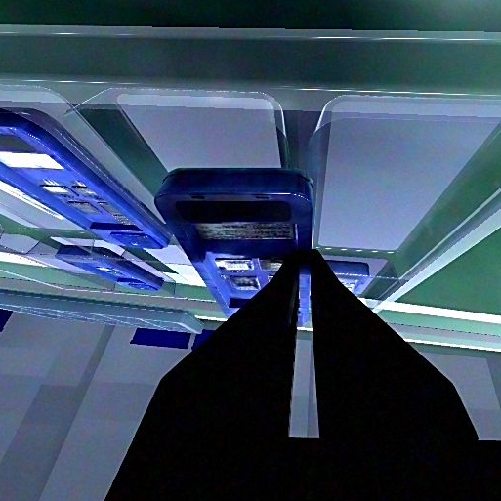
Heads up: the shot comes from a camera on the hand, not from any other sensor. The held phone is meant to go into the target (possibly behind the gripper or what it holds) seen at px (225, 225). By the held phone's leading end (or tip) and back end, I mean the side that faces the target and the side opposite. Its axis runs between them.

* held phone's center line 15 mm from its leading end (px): (261, 286)
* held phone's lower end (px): (264, 259)
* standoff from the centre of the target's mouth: 0.0194 m
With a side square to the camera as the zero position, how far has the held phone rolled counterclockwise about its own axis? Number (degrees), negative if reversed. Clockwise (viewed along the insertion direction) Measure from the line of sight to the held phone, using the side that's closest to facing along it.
10
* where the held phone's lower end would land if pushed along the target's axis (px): (269, 228)
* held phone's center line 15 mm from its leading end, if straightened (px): (259, 288)
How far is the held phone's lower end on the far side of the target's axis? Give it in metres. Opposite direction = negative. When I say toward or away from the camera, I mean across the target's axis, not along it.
-0.0077
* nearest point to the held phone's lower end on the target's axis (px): (217, 256)
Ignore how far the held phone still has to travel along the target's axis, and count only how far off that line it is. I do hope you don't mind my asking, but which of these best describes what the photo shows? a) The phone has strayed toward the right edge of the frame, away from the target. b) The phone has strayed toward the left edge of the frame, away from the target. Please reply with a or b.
a
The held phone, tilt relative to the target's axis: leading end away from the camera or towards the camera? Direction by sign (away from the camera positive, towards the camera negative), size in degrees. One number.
11
